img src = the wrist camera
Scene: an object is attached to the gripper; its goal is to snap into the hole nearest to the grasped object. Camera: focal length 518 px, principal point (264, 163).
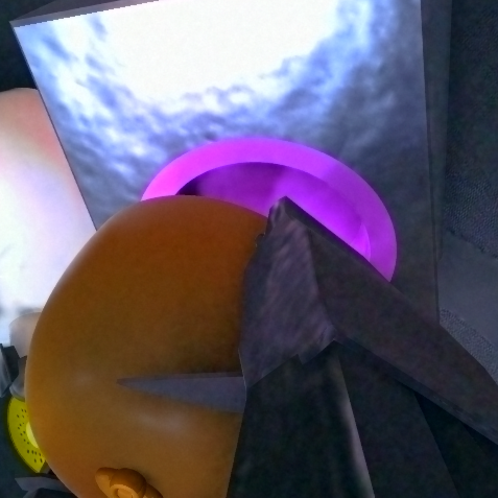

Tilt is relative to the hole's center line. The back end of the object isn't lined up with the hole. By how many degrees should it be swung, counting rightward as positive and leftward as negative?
+7.4°

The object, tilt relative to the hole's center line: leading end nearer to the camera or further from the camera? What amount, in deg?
1.3 degrees further

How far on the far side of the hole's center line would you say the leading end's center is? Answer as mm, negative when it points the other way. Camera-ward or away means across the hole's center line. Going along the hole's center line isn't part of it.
-11.6

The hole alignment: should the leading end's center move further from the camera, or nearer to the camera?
Further

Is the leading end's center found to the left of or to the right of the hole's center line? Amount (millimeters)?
7.7 mm left

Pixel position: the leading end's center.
(212, 306)

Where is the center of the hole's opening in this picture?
(263, 252)

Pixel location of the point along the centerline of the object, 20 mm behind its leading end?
(168, 403)

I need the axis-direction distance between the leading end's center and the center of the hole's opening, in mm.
31.5

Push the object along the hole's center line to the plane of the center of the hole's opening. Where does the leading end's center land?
(238, 205)
